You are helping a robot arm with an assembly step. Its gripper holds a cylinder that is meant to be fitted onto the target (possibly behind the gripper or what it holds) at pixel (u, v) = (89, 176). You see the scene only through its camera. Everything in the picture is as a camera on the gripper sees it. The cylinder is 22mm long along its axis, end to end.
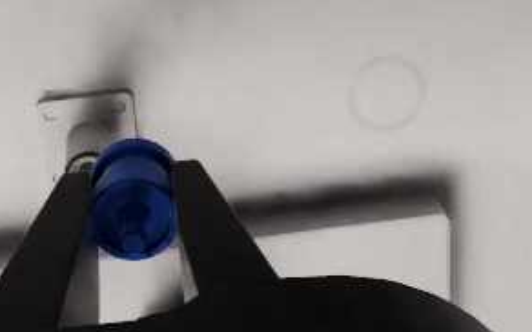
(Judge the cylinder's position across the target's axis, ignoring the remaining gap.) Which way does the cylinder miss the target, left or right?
right
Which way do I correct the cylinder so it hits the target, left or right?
left
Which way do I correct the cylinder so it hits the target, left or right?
left
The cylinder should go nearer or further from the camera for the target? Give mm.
Further, 1.9 mm.
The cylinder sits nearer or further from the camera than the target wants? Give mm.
Nearer, 1.9 mm.
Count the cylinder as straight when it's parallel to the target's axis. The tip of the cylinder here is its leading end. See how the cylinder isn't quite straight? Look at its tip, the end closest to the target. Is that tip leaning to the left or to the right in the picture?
Right
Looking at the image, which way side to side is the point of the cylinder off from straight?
Right
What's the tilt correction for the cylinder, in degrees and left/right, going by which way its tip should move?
3.3° left
